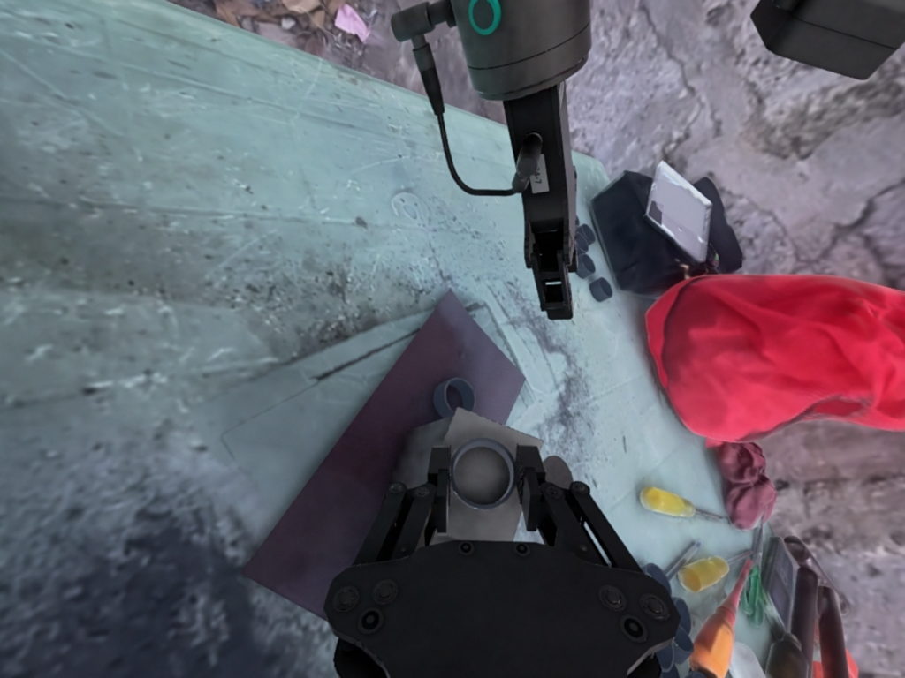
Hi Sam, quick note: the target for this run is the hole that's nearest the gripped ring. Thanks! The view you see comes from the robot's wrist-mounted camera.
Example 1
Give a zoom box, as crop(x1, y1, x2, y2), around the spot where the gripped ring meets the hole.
crop(400, 390, 560, 550)
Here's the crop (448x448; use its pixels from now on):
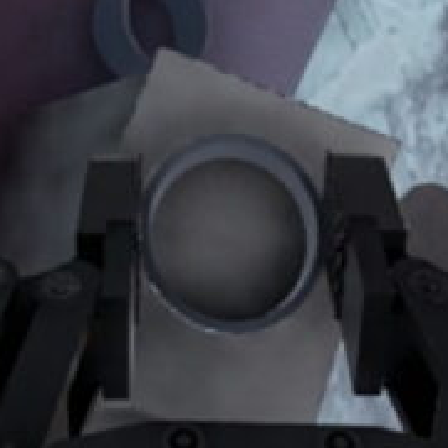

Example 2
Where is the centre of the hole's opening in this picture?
[224, 226]

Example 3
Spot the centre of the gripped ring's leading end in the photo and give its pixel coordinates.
[228, 238]

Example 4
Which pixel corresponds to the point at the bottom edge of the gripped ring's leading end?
[231, 334]

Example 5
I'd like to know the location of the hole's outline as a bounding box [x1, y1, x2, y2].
[133, 133, 315, 325]

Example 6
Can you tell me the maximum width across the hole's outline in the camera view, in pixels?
194

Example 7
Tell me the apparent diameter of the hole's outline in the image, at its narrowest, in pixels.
181

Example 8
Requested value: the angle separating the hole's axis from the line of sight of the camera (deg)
6

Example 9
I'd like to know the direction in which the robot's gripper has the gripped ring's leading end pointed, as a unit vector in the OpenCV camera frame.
[0.03, 0.42, 0.91]

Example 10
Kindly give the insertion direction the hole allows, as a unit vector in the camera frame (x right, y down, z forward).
[0.02, 0.42, 0.91]

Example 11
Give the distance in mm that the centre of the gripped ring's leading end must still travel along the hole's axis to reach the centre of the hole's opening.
Hard to tell from nearly end-on: roughly 2 to 23 mm. A side view would settle it.

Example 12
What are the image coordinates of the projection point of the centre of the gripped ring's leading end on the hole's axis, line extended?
[227, 219]

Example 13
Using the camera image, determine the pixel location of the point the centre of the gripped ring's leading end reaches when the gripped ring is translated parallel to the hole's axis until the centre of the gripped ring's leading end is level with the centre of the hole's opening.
[225, 244]

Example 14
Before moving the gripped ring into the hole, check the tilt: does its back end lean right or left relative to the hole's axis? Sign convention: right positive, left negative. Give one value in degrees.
0

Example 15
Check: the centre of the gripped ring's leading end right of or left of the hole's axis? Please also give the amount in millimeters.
0.2 mm right

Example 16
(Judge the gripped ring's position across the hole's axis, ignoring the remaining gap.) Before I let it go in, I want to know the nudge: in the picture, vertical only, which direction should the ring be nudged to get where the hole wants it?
Up

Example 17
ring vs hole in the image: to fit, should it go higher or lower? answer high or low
high

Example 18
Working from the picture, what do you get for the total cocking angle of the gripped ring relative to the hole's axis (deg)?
0
